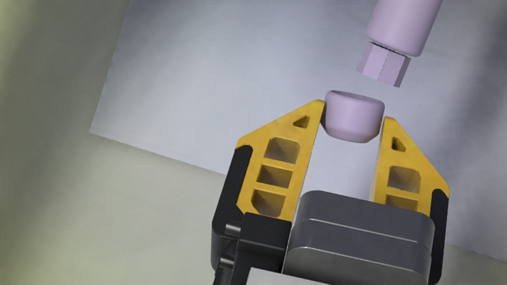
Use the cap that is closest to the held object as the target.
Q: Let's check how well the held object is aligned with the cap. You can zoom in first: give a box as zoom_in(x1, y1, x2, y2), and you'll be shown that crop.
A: zoom_in(300, 0, 480, 180)
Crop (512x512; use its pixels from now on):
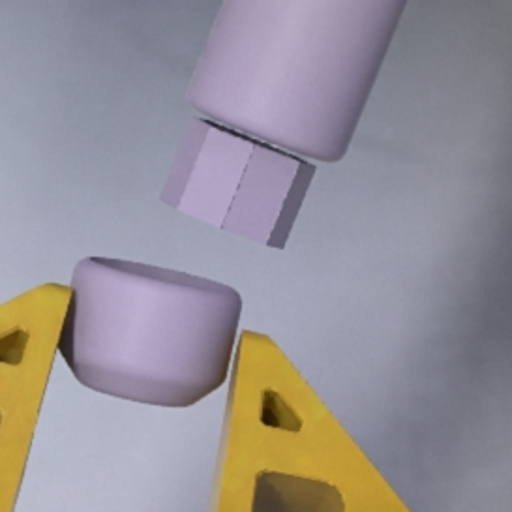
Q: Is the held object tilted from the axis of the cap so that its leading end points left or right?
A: Left
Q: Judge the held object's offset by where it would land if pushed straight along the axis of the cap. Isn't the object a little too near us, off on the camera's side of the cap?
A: No
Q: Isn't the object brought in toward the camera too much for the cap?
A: No
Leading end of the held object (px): [220, 224]
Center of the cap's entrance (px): [160, 274]
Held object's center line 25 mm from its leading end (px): [296, 40]
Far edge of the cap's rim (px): [162, 268]
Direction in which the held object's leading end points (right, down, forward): [-0.37, 0.92, 0.12]
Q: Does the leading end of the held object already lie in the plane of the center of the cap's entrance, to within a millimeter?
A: No
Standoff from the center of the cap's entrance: 7.0 mm
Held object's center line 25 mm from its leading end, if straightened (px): [263, 30]
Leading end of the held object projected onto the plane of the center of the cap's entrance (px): [208, 278]
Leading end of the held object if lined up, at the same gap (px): [172, 219]
